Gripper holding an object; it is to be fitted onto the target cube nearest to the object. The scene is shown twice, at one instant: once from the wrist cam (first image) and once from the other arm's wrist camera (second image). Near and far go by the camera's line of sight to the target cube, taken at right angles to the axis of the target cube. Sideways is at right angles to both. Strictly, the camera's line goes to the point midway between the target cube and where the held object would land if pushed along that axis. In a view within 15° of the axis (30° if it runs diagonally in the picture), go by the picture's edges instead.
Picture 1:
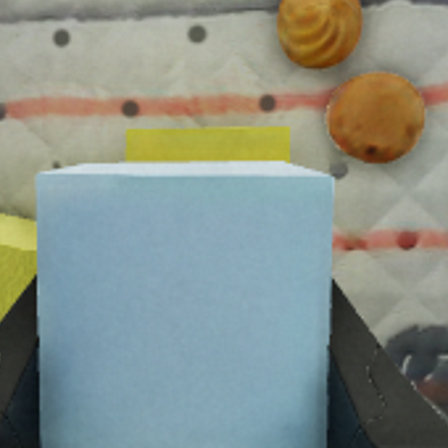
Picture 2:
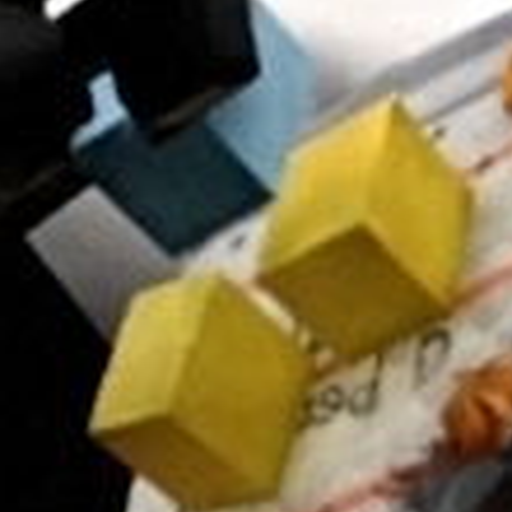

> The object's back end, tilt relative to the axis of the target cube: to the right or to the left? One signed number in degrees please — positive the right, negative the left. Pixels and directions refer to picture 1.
-0.2
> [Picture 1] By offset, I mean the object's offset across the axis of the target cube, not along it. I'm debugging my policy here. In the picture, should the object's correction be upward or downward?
Upward
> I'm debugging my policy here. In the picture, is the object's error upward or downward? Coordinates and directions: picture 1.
Downward
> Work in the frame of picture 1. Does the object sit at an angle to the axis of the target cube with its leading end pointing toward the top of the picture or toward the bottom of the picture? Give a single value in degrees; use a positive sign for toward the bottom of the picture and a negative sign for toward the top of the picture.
-1.5
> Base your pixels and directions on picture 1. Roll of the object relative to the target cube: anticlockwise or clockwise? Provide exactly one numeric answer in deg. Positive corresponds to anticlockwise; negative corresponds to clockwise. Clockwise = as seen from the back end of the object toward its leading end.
0.1
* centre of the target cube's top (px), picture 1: (206, 208)
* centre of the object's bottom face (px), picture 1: (184, 259)
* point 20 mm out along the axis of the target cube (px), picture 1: (208, 214)
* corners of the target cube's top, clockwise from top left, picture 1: (123, 126), (291, 125), (289, 289), (124, 288)
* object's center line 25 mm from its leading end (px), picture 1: (183, 279)
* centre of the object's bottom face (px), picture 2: (243, 161)
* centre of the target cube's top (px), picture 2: (321, 185)
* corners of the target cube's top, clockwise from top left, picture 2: (284, 153), (395, 92), (363, 220), (250, 281)
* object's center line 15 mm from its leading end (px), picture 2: (218, 135)
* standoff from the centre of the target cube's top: 34 mm
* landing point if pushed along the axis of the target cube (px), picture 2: (299, 220)
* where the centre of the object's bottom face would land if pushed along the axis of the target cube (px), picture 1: (184, 241)
